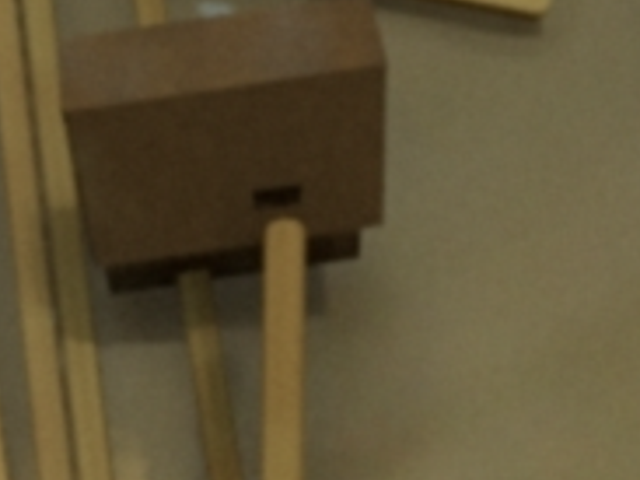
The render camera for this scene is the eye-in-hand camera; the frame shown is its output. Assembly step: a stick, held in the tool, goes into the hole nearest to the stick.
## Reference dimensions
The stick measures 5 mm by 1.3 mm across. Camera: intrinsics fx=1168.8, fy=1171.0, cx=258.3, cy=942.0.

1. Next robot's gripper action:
Swing the stick's back end 10 deg right and 13 deg toward the camera, pivoting on its leading end. Shift the stick 1.0 mm away from the camera. Then guide it straight in.

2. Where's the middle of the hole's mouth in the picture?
(277, 197)

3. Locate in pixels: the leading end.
(285, 223)

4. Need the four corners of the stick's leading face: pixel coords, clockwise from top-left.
(266, 219), (304, 219), (304, 227), (266, 228)

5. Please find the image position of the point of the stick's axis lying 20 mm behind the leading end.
(283, 366)

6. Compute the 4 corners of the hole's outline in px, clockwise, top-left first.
(252, 191), (301, 183), (302, 204), (253, 211)

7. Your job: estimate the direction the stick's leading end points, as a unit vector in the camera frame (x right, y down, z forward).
[0.01, -0.98, 0.21]

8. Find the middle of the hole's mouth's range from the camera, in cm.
17.5 cm

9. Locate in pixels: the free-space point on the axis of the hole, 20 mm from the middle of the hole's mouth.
(297, 299)

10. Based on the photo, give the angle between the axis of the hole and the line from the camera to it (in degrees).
32

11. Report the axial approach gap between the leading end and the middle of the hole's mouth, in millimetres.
7.1

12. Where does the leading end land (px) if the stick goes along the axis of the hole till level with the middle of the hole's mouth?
(278, 188)

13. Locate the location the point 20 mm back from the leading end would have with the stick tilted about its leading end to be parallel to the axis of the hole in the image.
(306, 330)
